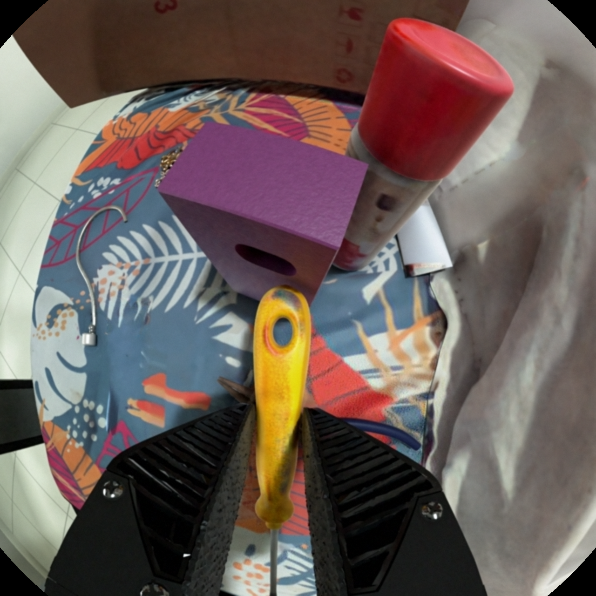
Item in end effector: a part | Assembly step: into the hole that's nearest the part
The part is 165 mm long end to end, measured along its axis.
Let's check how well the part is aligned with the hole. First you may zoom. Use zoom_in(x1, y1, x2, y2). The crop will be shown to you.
zoom_in(100, 180, 370, 450)
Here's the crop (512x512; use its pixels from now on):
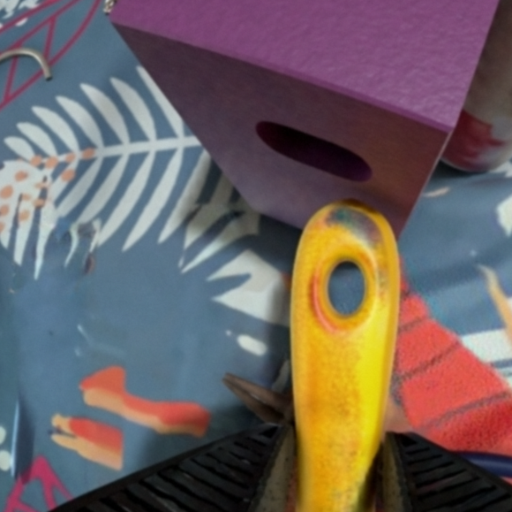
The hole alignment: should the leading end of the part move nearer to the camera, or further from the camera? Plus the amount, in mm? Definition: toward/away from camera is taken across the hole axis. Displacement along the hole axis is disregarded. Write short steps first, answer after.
Leading end at (351, 198), hole at (313, 152)
Gap along the axis ≈ 2.0 mm
Pushed straight in, it lands at (355, 188)
Its miss has a component of 16.4 px further from the camera
Scale that way ≈ 1.58 px/mm
Offset = 16.4 / 1.58 = 10.4 mm
So: 10.4 mm nearer
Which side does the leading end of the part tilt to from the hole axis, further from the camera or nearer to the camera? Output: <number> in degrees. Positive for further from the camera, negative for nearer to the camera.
-2
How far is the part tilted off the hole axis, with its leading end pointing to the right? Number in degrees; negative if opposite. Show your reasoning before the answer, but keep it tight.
Leading end at (351, 198)
50 mm back along its center line: (336, 468)
If it were straight, that would be at (249, 456)
The difference has a component of 87.4 px to the right
At about 5.52 px/mm, that's 87.4 / 5.52 = 15.8 mm
Its tail end leans asin(15.8 / 50) = 18° that way, so its leading end points to the left
So: -18
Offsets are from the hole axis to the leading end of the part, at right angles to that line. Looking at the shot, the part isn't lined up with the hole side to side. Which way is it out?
Right
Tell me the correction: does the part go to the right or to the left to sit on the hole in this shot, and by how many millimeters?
To the left, 9.0 millimeters
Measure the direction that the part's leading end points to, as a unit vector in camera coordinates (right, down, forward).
[0.05, -0.99, 0.12]
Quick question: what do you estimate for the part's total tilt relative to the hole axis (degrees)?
19
